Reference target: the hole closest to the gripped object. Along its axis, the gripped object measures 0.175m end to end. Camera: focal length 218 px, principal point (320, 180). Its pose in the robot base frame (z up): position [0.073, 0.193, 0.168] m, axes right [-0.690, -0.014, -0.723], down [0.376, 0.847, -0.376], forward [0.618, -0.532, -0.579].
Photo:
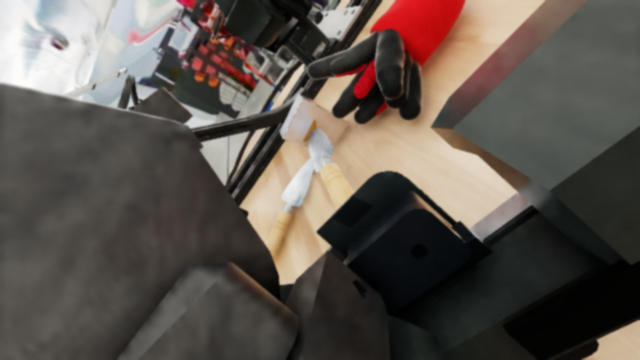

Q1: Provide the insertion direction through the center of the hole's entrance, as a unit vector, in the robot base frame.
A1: [0.48, -0.88, 0.00]

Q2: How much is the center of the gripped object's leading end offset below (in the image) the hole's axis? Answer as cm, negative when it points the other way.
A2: -0.14

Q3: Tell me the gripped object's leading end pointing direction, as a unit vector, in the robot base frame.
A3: [0.44, -0.90, -0.05]

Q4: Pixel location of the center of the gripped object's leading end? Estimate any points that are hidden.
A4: (311, 131)

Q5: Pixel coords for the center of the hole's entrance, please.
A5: (311, 132)

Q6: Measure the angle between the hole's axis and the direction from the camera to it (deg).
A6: 29

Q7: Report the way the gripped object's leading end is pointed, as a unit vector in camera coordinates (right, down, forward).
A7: [-0.25, -0.58, 0.78]

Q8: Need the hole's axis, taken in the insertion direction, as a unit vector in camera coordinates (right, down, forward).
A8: [-0.32, -0.56, 0.76]

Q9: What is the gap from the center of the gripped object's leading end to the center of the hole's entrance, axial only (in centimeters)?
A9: 0.20

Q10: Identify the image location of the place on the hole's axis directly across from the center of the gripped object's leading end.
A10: (311, 132)

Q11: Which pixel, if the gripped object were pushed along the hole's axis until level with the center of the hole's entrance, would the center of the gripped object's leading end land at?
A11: (310, 131)
